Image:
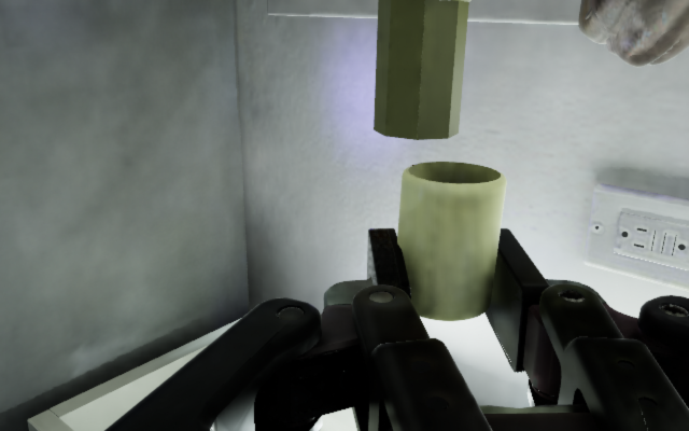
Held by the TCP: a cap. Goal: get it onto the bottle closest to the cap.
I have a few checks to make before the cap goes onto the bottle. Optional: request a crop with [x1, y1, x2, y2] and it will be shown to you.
[320, 50, 590, 320]
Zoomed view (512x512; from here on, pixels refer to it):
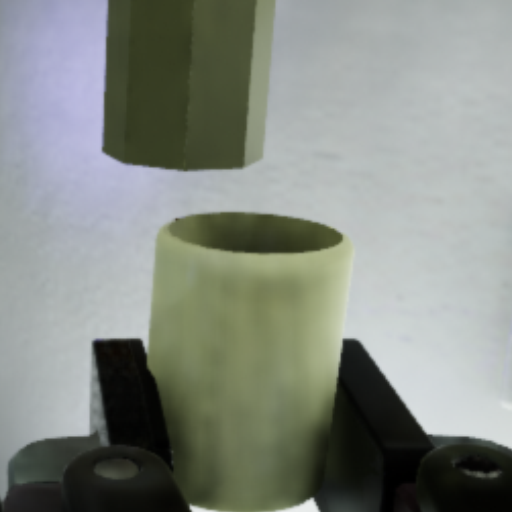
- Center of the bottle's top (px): (181, 155)
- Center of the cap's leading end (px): (254, 231)
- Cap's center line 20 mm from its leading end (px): (243, 377)
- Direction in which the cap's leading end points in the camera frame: [0.02, -0.95, -0.31]
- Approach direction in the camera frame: [0.02, -0.95, -0.32]
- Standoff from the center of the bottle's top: 8.2 mm
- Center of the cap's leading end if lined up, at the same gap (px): (177, 216)
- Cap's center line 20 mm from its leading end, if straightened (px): (242, 377)
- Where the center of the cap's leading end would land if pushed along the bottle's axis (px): (259, 167)

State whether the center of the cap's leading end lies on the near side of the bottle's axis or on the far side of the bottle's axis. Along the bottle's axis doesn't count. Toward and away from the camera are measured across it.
Near side
